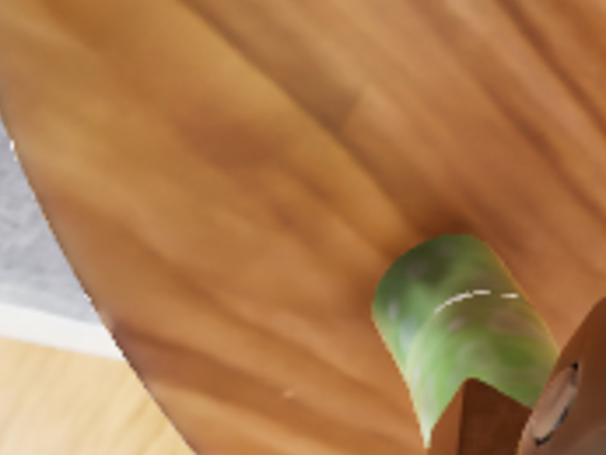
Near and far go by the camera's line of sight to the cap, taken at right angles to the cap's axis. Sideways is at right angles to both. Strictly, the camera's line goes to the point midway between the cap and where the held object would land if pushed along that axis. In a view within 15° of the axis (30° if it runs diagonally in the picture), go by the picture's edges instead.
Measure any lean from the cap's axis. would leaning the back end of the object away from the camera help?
yes

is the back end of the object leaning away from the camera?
no

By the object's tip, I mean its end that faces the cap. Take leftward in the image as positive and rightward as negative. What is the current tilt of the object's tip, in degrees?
-5.1°

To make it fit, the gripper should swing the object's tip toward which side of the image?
Left
